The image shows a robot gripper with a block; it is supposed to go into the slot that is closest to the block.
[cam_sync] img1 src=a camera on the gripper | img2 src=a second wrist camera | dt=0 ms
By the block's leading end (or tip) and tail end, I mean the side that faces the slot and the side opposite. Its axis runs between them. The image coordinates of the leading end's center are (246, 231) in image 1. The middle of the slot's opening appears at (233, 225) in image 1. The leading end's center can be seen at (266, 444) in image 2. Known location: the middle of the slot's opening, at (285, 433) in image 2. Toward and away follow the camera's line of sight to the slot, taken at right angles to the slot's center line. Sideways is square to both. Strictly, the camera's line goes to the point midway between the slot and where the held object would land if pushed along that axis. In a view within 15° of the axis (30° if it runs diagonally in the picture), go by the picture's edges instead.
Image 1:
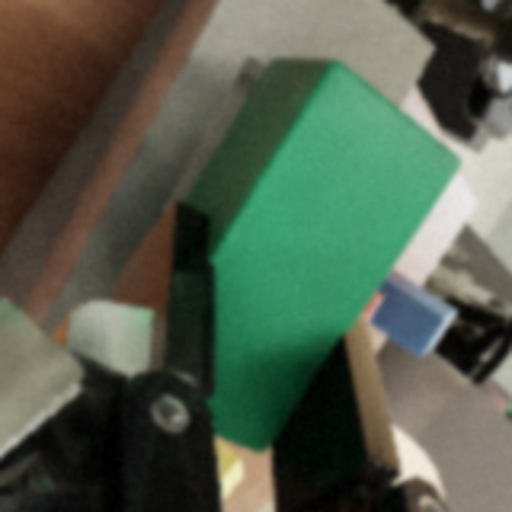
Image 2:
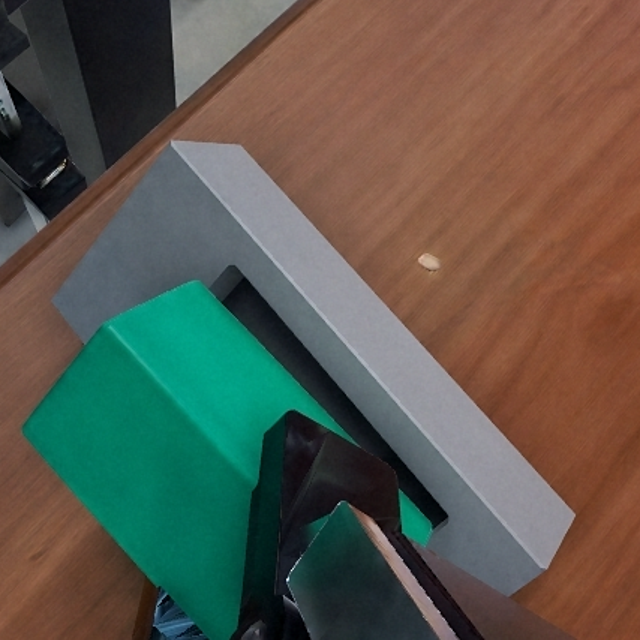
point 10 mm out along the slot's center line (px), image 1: (252, 233)
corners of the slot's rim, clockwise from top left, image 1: (249, 53), (356, 134), (220, 378), (100, 324)
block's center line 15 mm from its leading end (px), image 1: (270, 253)
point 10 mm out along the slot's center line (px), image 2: (259, 447)
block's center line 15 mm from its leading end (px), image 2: (228, 480)
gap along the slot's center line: 7.4 mm
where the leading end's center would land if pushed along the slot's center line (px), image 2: (285, 434)
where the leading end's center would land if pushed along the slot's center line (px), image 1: (232, 225)
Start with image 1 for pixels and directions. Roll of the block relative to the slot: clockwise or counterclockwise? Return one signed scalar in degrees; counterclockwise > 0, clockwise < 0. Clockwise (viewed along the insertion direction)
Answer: 0
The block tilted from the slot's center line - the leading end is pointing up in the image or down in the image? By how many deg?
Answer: 8° up
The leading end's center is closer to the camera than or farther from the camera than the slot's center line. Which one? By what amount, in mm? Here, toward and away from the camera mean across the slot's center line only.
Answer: 0.2 mm closer
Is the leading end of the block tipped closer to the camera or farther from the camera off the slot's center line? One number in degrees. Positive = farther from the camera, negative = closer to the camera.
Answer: 3
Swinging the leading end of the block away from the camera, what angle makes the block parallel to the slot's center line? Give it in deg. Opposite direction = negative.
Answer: -3
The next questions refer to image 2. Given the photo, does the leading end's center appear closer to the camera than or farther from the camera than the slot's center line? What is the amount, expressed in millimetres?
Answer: 0.2 mm farther
